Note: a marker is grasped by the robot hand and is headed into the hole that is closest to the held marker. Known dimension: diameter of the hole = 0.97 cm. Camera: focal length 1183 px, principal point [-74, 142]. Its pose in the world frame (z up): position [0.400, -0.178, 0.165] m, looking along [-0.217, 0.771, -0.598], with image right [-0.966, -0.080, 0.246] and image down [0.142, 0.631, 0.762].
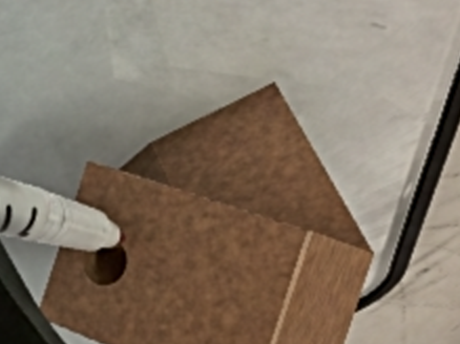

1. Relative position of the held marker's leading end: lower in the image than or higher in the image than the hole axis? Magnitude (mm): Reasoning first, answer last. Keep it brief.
Leading end at [122, 238], hole at [104, 261]
Gap along the axis ≈ 0.8 mm
Pushed straight in, it lands at [124, 238]
Its miss has a component of 26.2 px up in the image
Scale that way ≈ 4.99 px/mm
Offset = 26.2 / 4.99 = 5.3 mm
Answer: higher, 5.3 mm
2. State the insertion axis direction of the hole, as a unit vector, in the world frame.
[-0.69, 0.69, -0.22]
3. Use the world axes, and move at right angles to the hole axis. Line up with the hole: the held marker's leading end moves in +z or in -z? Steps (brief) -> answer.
Move down in the image ≈ 5.2 mm, along [0.35, 0.59, 0.73]
Move away from the camera ≈ 3.2 mm, along [0.63, 0.42, -0.65]
z: 5.2 × 0.73 + 3.2 × -0.65 = 1.7 mm
Answer: +z
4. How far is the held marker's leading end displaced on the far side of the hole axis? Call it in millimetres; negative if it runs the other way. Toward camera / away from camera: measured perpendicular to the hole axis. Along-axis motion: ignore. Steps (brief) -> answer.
Leading end at [122, 238], hole at [104, 261]
Gap along the axis ≈ 0.8 mm
Pushed straight in, it lands at [124, 238]
Its miss has a component of 14.4 px towards the camera
Scale that way ≈ 4.57 px/mm
Offset = 14.4 / 4.57 = 3.2 mm
Answer: -3.2
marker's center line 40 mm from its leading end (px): [27, 213]
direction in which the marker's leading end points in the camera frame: [0.54, 0.18, 0.82]
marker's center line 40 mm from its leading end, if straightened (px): [24, 215]
